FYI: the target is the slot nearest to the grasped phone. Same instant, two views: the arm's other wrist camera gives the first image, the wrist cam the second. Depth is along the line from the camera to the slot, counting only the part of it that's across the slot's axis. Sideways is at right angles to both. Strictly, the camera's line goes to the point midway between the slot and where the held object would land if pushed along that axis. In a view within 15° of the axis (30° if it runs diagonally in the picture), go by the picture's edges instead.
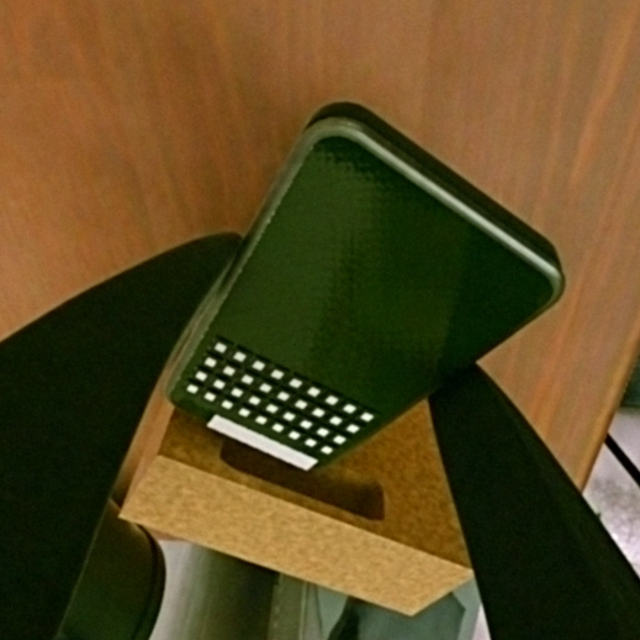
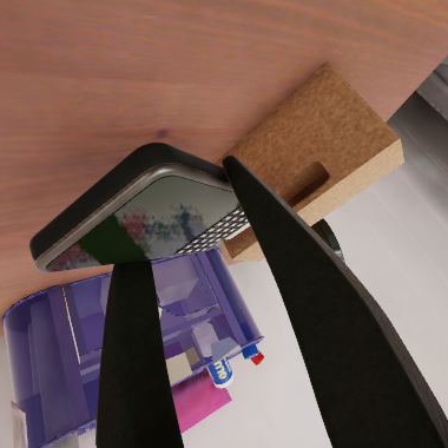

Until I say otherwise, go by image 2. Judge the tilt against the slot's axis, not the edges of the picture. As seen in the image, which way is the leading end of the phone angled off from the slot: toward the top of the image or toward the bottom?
top
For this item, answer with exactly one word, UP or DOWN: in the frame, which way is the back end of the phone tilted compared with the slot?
DOWN
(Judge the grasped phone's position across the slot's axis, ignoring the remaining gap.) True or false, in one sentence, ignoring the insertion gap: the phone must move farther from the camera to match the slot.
False, it must not move farther from the camera.
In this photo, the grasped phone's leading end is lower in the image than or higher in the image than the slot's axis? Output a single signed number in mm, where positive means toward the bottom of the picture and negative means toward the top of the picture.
+19
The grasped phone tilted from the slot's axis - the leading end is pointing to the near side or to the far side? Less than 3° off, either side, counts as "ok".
far side
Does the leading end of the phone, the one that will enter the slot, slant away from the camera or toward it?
away
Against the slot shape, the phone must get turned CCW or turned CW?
CCW
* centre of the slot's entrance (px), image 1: (306, 473)
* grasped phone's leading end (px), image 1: (247, 425)
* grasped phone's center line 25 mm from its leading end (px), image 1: (280, 386)
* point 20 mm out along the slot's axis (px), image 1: (337, 441)
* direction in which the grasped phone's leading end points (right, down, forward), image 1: [-0.45, 0.66, 0.60]
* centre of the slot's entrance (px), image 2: (282, 200)
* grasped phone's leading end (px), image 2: (241, 221)
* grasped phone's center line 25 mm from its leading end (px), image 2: (218, 219)
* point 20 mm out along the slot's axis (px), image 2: (267, 193)
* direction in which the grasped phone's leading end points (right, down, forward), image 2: [0.49, 0.02, 0.87]
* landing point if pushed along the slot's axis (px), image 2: (248, 222)
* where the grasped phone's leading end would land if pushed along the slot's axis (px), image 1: (236, 441)
